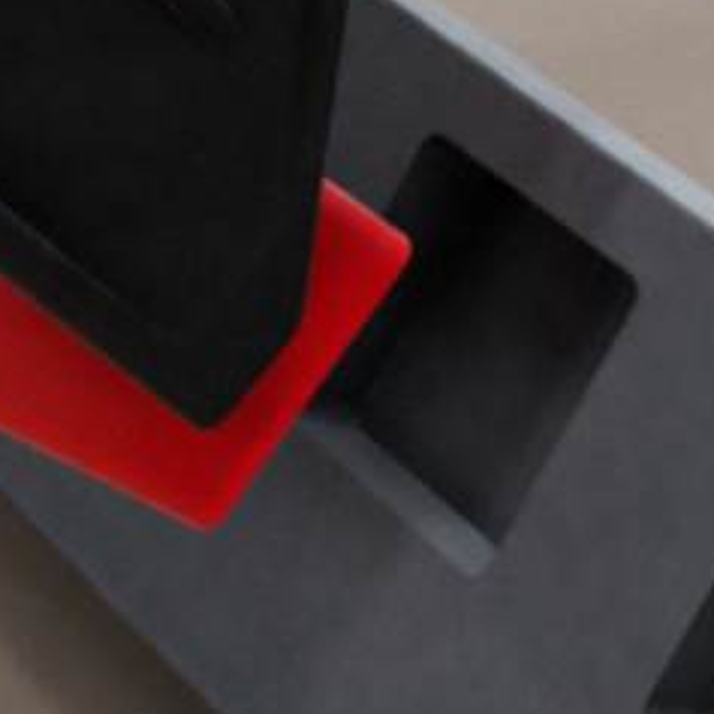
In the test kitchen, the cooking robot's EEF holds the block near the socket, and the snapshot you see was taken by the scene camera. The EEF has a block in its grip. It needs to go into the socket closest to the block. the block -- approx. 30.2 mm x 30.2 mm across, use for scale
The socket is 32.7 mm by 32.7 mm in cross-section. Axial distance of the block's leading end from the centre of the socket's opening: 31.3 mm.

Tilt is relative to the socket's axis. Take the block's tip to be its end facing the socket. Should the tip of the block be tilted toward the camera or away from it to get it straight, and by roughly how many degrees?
Toward the camera, 2.1°
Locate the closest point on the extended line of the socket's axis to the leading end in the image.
(224, 294)
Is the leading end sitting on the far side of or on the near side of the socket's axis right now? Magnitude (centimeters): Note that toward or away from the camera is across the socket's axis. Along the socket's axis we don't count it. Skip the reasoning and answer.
Far side, 0.04 cm
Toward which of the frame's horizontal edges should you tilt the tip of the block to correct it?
Toward the top edge
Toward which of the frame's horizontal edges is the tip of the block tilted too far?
Toward the bottom edge
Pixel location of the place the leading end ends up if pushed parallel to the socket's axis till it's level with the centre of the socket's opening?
(446, 366)
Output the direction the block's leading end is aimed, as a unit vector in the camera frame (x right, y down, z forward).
[0.47, 0.40, 0.79]
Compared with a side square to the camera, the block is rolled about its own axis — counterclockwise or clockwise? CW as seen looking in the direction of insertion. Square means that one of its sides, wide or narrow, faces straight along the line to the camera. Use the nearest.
Clockwise
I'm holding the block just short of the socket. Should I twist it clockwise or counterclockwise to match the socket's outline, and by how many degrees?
Clockwise, 2.2 degrees.
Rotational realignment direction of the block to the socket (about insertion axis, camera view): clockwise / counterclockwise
clockwise
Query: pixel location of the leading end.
(217, 313)
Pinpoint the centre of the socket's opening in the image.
(453, 349)
